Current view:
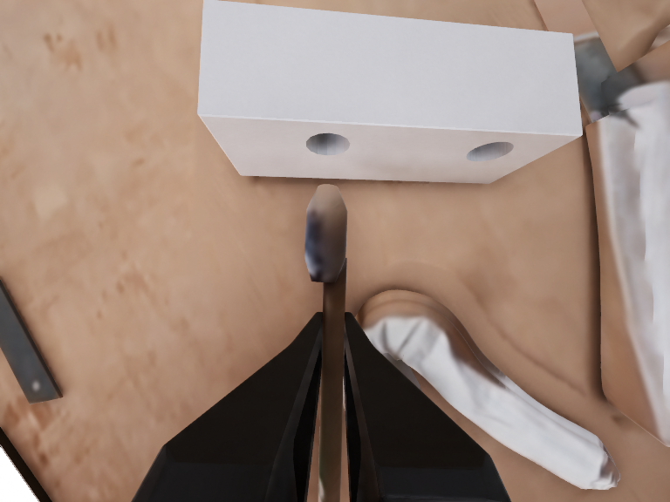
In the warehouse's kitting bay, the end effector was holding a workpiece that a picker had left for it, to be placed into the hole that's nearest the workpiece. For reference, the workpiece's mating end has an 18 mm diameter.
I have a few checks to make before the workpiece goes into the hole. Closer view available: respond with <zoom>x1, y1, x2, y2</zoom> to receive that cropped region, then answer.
<zoom>250, 100, 480, 330</zoom>
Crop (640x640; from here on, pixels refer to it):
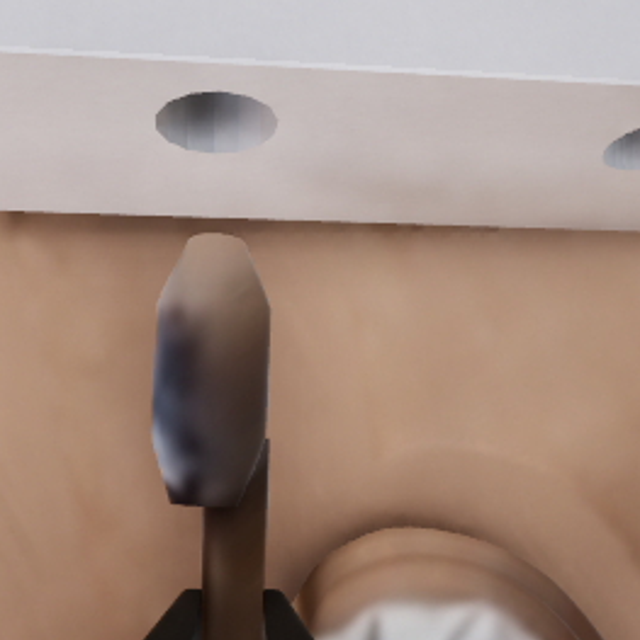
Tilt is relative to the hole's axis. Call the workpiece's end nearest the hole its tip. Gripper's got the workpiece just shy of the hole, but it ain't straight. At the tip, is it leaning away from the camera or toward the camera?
Toward
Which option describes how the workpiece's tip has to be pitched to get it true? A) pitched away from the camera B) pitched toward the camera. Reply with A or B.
A
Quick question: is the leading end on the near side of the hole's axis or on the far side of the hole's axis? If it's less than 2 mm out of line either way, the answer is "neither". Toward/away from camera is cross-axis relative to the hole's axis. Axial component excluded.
far side
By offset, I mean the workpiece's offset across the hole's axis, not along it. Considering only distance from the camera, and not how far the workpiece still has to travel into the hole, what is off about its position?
It is too far from the camera
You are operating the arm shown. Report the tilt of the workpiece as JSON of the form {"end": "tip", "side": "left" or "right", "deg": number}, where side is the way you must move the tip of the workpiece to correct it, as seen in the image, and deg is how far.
{"end": "tip", "side": "left", "deg": 2}
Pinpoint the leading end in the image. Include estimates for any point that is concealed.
(216, 242)
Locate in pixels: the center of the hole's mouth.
(216, 125)
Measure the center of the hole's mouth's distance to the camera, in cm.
11.9 cm
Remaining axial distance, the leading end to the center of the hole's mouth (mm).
17.4 mm
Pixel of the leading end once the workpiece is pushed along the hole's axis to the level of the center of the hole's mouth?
(216, 136)
